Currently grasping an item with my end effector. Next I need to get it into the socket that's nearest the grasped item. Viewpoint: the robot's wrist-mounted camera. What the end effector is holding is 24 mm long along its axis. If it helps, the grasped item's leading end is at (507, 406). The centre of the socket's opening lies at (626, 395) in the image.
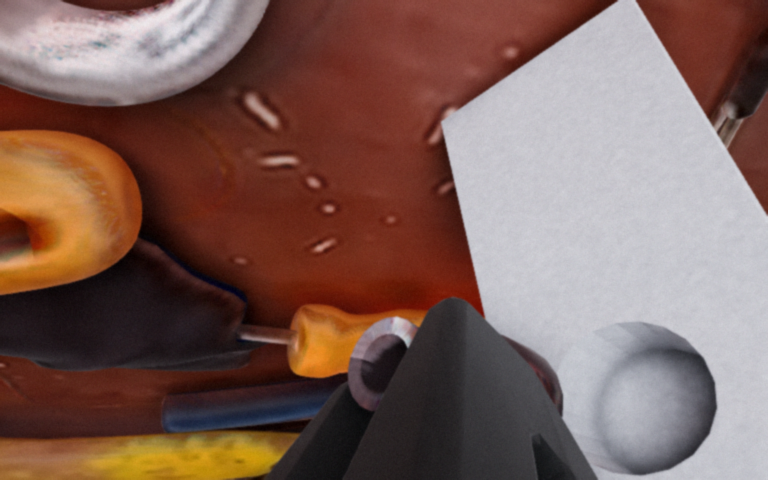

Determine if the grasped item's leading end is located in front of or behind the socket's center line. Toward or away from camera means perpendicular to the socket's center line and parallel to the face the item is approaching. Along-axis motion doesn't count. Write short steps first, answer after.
Leading end at (507, 406), socket at (626, 395)
Gap along the axis ≈ 4.3 mm
Pushed straight in, it lands at (523, 411)
Its miss has a component of 93.0 px away from the viewer
Scale that way ≈ 7.67 px/mm
Offset = 93.0 / 7.67 = 12.1 mm
Answer: Behind

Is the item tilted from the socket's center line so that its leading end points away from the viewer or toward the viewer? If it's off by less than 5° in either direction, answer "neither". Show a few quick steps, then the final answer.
If it were straight, the item would be seen about 31° from end-on
It's seen about 30° from end-on
Its tail end leans 31 - 30 = 1° toward the viewer, so its leading end points away from the viewer
Answer: neither

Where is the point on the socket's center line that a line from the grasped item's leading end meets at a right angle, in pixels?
(613, 388)

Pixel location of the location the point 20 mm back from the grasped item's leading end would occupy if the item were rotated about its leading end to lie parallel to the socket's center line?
(410, 374)
